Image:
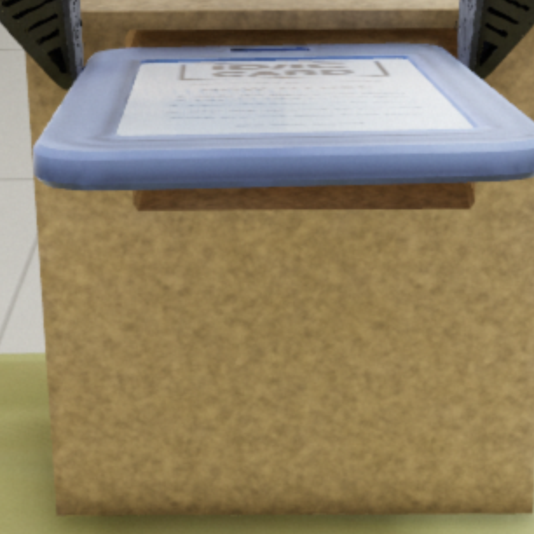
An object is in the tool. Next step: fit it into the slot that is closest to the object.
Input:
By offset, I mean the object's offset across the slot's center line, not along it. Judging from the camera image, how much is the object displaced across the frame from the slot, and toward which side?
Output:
6.7 mm toward the left

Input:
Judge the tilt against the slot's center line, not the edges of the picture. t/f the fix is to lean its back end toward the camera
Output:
false

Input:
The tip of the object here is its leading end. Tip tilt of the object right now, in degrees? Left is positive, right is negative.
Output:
+3°

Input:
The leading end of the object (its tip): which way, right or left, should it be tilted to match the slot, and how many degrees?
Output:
Right, 3°

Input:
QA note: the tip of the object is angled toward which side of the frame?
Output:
Left

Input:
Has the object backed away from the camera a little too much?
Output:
Yes

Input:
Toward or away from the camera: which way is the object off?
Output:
Away from the camera
